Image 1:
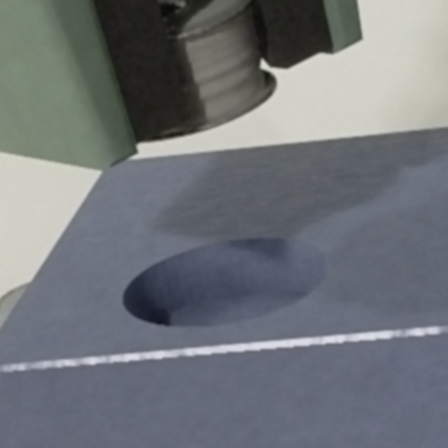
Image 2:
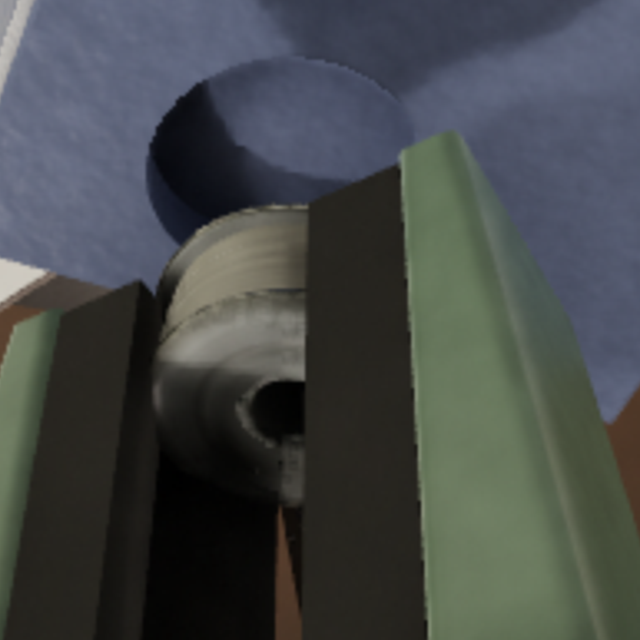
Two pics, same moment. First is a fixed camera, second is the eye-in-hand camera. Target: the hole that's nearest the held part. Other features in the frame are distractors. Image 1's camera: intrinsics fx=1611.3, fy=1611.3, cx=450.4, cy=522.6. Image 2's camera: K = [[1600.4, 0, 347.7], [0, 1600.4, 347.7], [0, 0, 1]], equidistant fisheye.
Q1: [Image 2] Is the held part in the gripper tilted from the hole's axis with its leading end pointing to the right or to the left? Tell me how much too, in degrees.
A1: 4° right
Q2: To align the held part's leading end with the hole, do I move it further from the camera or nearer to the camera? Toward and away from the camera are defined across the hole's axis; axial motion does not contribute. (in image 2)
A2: further
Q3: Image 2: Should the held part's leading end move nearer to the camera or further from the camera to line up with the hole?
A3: further
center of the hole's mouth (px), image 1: [225, 280]
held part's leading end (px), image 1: [185, 111]
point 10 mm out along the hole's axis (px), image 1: [208, 201]
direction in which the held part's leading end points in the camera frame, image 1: [0.19, 0.82, 0.54]
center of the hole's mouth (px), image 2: [285, 175]
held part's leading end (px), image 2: [293, 308]
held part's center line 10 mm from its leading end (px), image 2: [290, 395]
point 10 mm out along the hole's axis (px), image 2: [289, 244]
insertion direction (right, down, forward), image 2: [-0.07, -0.67, 0.74]
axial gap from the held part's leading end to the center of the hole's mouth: 0.020 m
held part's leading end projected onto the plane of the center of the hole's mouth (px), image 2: [283, 159]
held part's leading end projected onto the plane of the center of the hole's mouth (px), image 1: [221, 275]
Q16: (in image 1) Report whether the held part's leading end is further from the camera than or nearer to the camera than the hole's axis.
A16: further
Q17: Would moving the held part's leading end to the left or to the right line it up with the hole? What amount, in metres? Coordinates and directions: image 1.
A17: 0.000 m
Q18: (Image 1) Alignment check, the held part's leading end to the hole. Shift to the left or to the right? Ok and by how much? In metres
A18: 0.000 m
